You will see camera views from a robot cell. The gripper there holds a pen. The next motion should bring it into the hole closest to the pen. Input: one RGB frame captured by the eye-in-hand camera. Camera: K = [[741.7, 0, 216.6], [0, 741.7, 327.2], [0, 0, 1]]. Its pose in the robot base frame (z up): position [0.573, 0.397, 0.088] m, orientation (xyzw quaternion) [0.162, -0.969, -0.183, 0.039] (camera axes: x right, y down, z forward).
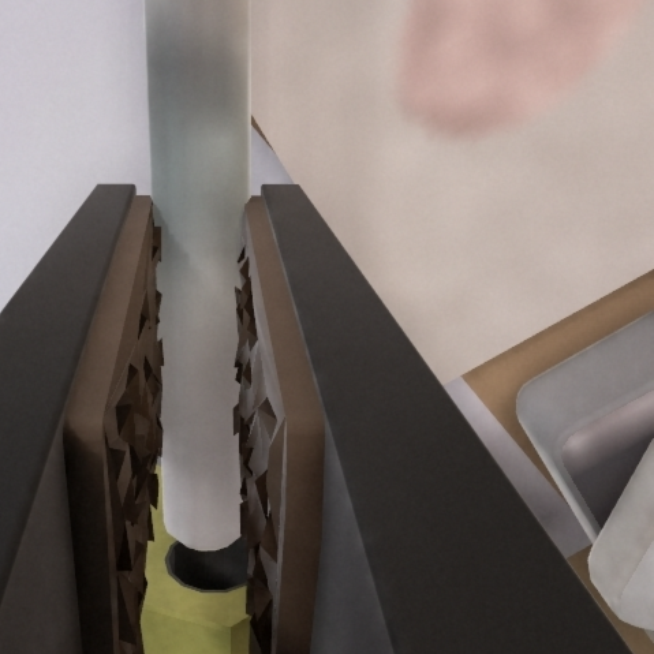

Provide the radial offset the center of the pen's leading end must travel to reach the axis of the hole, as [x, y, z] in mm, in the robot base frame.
[-0.7, -0.3, -0.1]

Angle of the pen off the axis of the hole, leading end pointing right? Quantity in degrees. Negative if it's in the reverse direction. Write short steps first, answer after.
Leading end at (207, 535)
50 mm back along its center line: (198, 91)
If it were straight, that would be at (201, 93)
The difference has a component of 3.6 px left
At about 10.43 px/mm, that's 3.6 / 10.43 = 0.3 mm
Its tail end leans asin(0.3 / 50) = 0° that way
=> 0

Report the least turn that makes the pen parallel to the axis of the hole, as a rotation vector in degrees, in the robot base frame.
[-4, -1, 0]

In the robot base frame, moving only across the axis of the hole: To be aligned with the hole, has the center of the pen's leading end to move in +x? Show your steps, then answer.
Move right ≈ 0.8 mm, along [-0.94, -0.33, 0.00]
Move away from the camera ≈ 0.1 mm, along [0.00, 0.00, -1.00]
x: 0.8 × -0.94 + 0.1 × 0.0 = -0.8 mm
=> no

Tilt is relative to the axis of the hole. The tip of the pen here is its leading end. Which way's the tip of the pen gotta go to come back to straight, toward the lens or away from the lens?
Away

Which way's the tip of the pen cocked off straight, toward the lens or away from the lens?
Toward

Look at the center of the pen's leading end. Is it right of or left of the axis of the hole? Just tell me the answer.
left

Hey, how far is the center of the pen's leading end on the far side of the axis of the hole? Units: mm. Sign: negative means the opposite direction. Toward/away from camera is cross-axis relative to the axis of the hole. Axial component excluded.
-0.1
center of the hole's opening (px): (214, 558)
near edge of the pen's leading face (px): (207, 559)
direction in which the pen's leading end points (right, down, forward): [0.01, 0.96, 0.29]

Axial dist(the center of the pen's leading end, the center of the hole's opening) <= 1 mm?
no
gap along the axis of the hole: 3.5 mm
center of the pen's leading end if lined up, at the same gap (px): (214, 535)
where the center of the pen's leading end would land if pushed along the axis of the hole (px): (207, 559)
